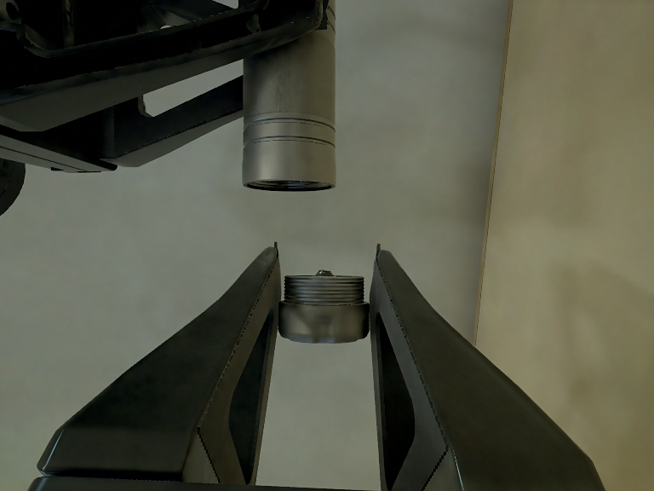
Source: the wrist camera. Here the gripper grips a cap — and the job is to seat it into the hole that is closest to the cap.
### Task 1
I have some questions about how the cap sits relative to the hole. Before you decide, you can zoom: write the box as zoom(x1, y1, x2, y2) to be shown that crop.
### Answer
zoom(180, 140, 460, 420)
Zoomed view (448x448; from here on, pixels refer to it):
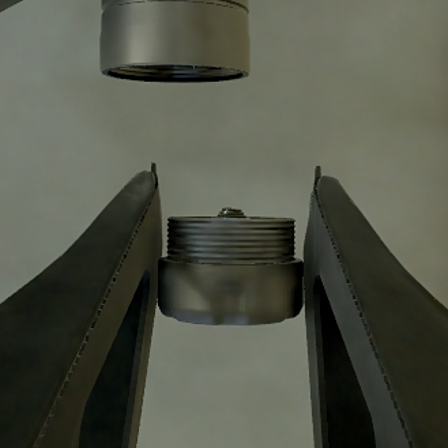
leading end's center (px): [231, 207]
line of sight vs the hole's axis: 83°

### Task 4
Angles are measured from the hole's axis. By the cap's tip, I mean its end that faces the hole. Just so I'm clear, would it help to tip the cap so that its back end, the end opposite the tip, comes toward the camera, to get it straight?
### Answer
No
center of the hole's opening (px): [176, 74]
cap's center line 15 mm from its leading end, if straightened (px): [231, 288]
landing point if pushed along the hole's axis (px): [231, 77]
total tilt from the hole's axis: 5°
